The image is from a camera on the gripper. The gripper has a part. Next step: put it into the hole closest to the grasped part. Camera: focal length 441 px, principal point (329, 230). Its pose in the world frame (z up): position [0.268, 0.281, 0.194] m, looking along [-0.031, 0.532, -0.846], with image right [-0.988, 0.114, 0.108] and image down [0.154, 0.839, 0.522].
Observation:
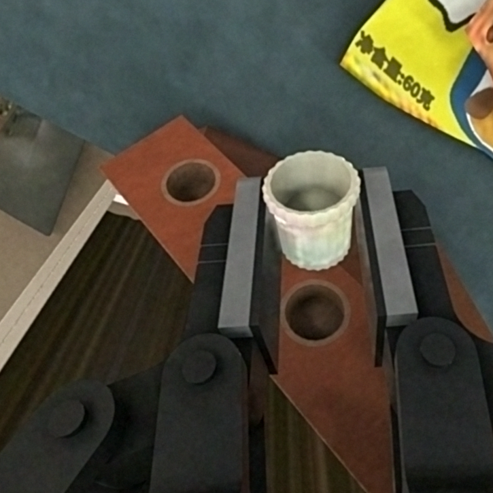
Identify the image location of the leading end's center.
(316, 245)

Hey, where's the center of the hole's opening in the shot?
(314, 311)

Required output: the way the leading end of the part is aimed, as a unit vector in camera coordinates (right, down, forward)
[0.06, 0.63, 0.77]

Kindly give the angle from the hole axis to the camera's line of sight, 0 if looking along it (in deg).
20.0 degrees

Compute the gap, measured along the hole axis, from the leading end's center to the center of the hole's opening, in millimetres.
34.9 mm

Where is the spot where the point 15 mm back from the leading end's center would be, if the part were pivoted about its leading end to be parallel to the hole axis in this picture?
(310, 212)

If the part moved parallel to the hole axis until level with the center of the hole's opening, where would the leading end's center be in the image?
(324, 298)

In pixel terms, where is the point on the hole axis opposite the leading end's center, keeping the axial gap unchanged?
(303, 261)

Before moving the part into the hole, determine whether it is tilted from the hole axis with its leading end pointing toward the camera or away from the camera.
Toward

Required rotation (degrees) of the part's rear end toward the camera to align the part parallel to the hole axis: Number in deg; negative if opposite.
9.2

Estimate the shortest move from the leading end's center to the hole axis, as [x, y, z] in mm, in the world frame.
[3.7, 1.7, 3.2]

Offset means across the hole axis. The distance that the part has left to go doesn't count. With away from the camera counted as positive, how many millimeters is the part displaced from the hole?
3.5 mm

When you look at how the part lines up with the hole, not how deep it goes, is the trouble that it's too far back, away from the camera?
Yes

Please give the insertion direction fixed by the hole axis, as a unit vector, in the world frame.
[0.00, 0.88, -0.47]

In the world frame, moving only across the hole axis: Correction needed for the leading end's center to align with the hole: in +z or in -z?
+z

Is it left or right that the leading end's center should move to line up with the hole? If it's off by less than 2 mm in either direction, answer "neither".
Left

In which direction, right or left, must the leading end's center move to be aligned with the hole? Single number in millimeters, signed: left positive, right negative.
3.8

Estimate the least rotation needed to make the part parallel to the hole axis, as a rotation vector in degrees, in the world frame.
[-9, 0, 1]

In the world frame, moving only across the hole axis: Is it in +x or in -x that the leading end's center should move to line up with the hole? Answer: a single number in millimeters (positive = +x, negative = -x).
3.7
